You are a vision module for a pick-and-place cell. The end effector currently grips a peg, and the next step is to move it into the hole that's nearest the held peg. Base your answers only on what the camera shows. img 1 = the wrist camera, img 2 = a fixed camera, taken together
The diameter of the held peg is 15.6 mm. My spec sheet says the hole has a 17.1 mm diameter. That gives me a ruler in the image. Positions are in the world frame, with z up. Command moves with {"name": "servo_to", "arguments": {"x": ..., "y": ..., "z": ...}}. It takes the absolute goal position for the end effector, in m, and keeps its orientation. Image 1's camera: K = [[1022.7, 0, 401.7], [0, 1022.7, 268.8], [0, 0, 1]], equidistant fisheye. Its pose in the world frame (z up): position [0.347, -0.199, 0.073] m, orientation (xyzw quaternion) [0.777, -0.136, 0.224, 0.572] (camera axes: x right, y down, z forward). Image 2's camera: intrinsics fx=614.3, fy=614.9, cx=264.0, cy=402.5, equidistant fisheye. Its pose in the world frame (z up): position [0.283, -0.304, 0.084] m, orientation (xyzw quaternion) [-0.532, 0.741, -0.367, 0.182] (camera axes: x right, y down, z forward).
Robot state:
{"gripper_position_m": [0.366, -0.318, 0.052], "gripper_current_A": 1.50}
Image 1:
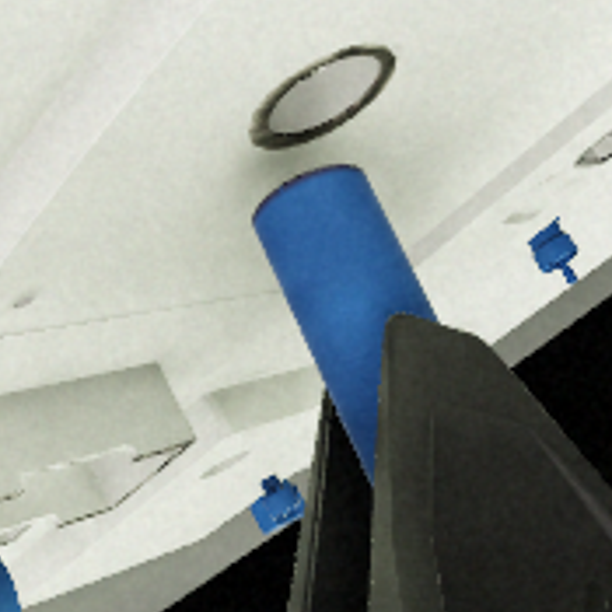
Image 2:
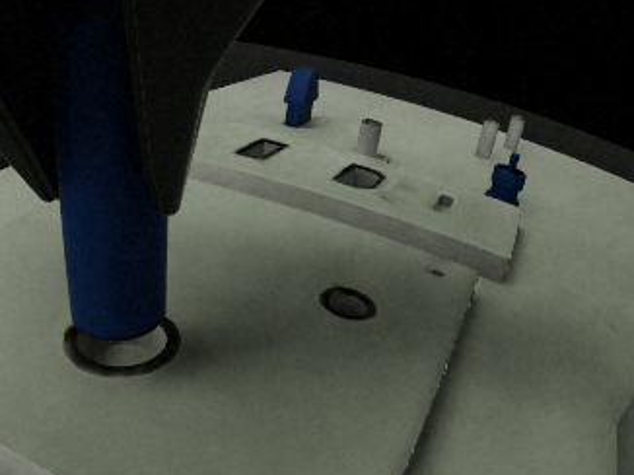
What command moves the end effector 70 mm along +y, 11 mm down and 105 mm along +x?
{"name": "servo_to", "arguments": {"x": 0.471, "y": -0.248, "z": 0.041}}
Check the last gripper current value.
1.50 A
